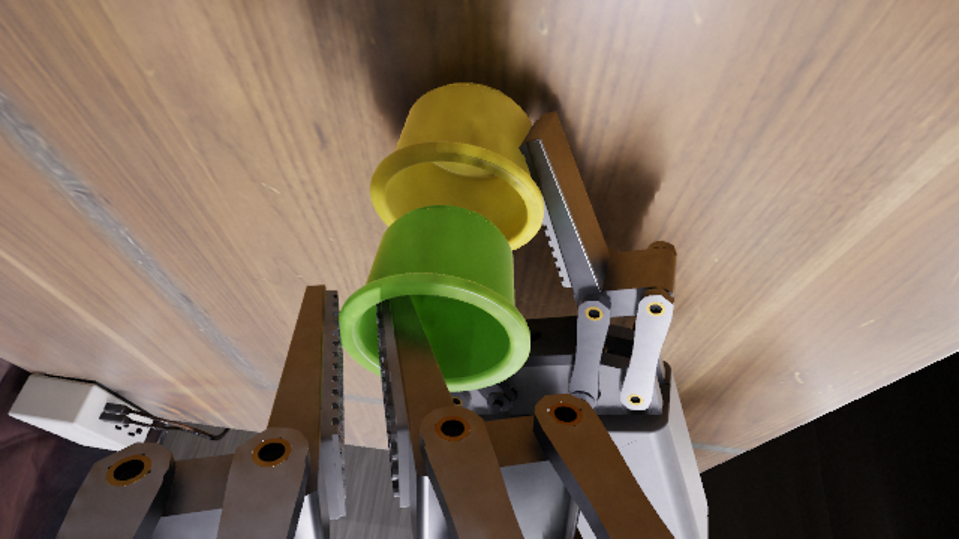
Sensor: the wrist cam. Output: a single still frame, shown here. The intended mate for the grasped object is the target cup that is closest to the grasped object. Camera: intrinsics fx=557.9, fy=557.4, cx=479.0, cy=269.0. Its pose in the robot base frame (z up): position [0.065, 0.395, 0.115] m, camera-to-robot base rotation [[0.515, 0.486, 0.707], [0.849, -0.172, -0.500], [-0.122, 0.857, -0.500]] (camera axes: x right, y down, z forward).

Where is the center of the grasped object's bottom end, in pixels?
[447, 249]
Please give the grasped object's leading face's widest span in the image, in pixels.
121
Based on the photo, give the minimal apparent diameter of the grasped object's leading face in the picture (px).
82
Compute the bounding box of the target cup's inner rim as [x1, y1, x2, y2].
[385, 162, 527, 250]
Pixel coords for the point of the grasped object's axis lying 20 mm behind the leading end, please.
[439, 301]
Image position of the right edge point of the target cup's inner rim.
[526, 224]
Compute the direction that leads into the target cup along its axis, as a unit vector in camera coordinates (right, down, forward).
[0.12, -0.86, 0.50]
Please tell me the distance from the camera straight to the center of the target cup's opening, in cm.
17.6 cm
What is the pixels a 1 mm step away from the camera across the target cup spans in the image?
1.9
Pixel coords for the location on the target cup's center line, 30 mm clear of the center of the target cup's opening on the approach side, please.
[440, 295]
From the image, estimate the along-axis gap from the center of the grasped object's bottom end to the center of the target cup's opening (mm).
14.2
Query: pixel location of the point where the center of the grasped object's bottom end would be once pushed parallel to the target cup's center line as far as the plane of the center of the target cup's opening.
[454, 211]
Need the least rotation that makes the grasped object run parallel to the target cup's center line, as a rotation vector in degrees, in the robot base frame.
[8, 8, 0]
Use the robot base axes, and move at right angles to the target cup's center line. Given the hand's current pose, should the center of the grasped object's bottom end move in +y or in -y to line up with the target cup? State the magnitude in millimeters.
0.4 mm +y
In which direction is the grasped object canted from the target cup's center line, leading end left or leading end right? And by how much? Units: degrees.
1° left
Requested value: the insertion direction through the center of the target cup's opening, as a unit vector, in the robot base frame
[0.00, 0.00, -1.00]
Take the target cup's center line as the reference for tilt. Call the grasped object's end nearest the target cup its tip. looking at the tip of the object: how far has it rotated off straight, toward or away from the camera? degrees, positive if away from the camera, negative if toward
+11°
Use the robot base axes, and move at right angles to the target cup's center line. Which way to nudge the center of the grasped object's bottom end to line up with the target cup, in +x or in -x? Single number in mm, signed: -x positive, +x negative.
+0.1
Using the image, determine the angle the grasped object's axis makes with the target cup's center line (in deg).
11
